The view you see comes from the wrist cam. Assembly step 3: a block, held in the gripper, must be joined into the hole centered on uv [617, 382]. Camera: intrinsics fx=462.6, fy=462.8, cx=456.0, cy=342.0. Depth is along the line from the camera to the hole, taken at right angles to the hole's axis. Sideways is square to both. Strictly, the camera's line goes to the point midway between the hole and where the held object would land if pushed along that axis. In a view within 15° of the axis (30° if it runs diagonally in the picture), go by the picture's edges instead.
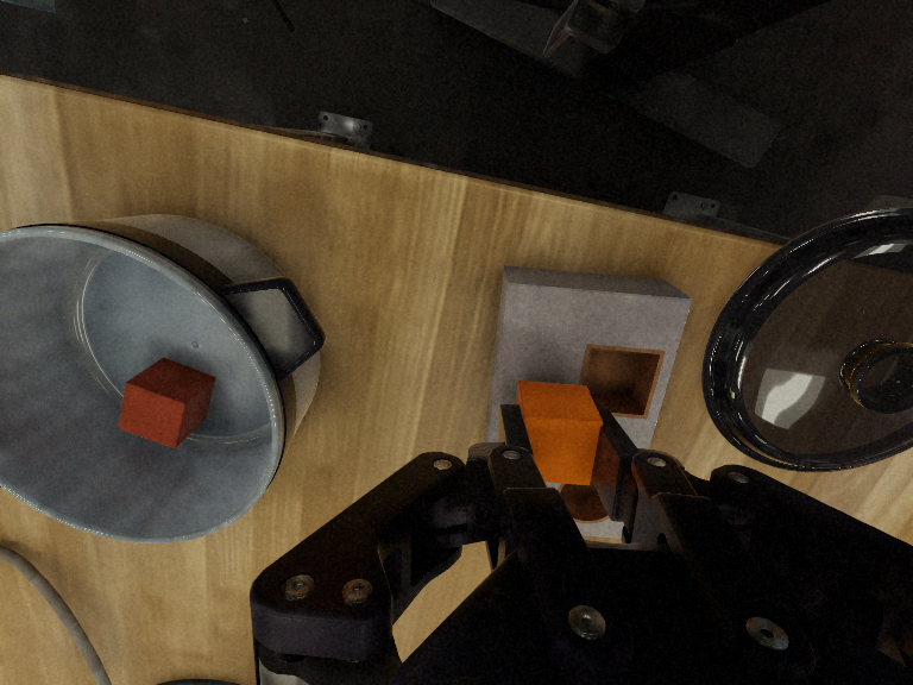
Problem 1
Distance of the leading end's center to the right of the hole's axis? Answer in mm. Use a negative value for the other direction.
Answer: -29.2

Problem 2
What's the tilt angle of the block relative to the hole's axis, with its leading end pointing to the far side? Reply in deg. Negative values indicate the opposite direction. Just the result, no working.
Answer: 0.4
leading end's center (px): [547, 412]
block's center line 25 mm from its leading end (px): [557, 450]
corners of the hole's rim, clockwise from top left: [590, 348], [660, 354], [643, 415], [577, 409]
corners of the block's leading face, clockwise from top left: [518, 379], [586, 384], [575, 443], [511, 438]
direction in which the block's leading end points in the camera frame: [0.05, -0.38, 0.92]
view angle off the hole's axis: 31.9°
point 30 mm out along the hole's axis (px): [642, 424]
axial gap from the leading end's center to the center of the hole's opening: 9.7 mm
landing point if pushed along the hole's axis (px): [544, 399]
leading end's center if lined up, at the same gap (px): [624, 394]
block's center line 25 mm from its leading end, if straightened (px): [558, 451]
